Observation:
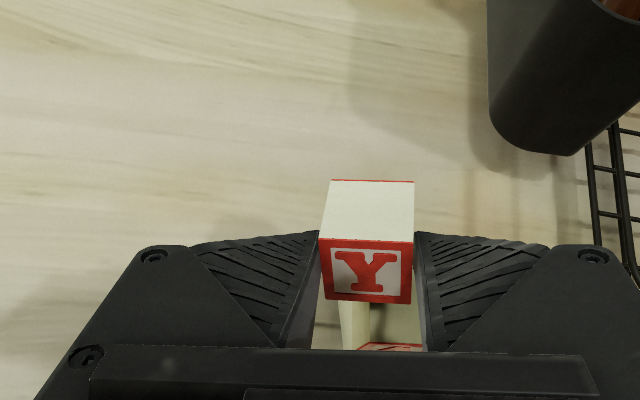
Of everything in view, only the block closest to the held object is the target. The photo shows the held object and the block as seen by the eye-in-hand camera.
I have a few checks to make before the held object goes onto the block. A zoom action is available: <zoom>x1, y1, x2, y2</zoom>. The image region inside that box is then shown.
<zoom>240, 130, 510, 400</zoom>
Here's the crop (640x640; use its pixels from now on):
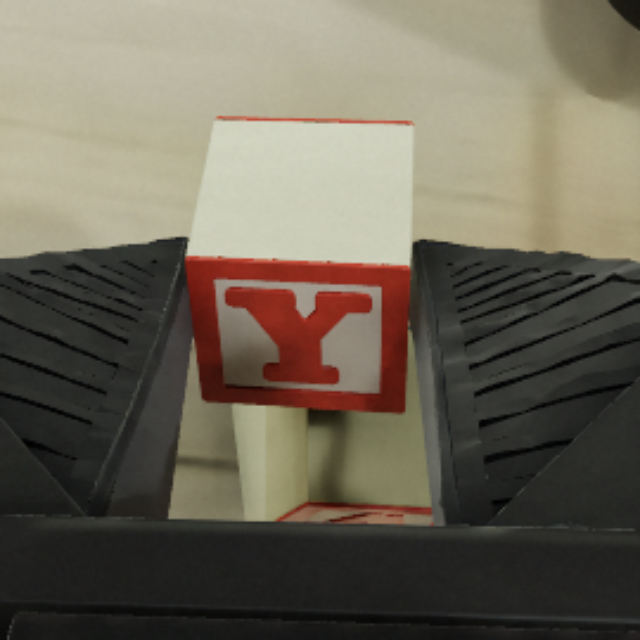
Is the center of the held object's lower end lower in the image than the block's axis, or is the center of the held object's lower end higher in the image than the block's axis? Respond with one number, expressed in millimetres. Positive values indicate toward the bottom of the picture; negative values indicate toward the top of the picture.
-9.5
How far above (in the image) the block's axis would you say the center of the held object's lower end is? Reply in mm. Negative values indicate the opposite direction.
9.5
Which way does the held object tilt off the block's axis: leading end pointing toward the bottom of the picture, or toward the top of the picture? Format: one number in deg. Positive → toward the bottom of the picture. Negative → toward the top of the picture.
27
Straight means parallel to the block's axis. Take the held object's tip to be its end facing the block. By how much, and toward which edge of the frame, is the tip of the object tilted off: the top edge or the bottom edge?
27° toward the bottom edge
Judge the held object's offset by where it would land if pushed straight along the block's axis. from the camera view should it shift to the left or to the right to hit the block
to the right
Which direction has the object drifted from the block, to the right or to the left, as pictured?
It has drifted to the left.
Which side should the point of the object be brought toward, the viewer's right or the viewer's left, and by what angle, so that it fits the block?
The viewer's left, 13°
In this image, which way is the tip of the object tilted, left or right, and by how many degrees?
Right, 13 degrees
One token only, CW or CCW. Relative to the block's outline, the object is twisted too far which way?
CW
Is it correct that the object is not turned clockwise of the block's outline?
No
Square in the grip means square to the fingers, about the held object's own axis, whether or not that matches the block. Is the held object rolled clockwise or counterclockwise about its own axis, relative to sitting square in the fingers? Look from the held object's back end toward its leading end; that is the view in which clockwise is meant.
Clockwise
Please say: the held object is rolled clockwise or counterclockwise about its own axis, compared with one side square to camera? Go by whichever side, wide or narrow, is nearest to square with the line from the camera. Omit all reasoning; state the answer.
Clockwise
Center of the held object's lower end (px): (310, 330)
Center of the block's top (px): (394, 414)
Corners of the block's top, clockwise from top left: (304, 316), (477, 329), (488, 516), (306, 506)
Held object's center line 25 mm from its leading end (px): (305, 208)
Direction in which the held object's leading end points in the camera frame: [0.08, 0.76, 0.65]
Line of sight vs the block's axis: 22°
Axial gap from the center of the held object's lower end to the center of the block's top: 13.0 mm
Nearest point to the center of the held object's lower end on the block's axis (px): (422, 396)
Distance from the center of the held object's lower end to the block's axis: 19.5 mm
